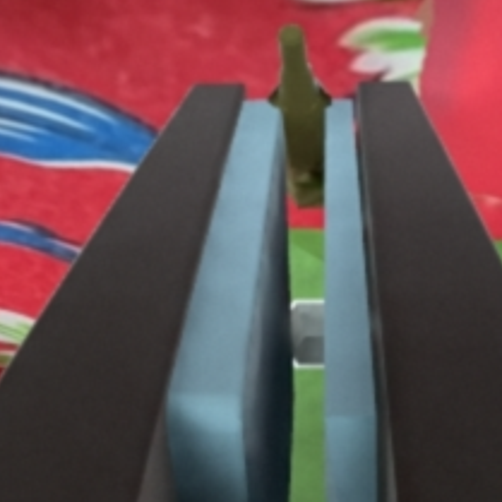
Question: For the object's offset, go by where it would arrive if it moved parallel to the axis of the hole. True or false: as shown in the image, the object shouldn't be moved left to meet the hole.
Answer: False

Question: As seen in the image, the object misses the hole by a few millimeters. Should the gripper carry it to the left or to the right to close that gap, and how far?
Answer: To the left, 2 mm

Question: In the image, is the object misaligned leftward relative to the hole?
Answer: No

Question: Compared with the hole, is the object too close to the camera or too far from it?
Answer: Too far
